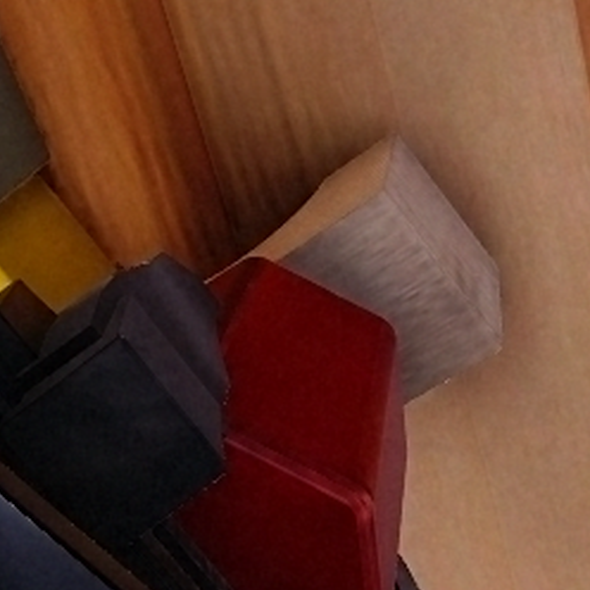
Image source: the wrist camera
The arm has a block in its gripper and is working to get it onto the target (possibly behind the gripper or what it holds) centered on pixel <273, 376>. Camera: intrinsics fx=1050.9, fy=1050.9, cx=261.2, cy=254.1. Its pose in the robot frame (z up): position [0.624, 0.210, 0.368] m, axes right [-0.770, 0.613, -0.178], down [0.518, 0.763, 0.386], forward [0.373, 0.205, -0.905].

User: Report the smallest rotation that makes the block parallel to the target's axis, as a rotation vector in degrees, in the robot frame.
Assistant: [-1, 1, 0]
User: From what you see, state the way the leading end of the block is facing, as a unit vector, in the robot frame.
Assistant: [0.01, 0.01, -1.00]
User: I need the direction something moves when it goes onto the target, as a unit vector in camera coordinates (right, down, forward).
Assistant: [0.18, -0.39, 0.91]
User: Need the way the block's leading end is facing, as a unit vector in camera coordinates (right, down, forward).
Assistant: [0.18, -0.37, 0.91]
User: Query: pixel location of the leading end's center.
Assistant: (268, 392)
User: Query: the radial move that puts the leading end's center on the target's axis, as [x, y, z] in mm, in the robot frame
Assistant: [1.5, 1.1, 0.0]
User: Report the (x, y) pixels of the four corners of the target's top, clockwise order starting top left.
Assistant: (65, 399), (382, 187), (506, 350), (183, 532)
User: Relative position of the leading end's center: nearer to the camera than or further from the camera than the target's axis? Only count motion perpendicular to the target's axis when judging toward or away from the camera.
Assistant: Nearer
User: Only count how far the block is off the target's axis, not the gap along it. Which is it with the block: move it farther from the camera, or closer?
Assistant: Move it farther from the camera, 1.9 mm.
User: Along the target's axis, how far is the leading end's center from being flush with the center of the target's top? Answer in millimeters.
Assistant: 7.7 mm
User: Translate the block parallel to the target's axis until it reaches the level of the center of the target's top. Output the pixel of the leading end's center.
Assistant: (277, 366)
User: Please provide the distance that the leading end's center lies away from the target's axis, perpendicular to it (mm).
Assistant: 1.9 mm
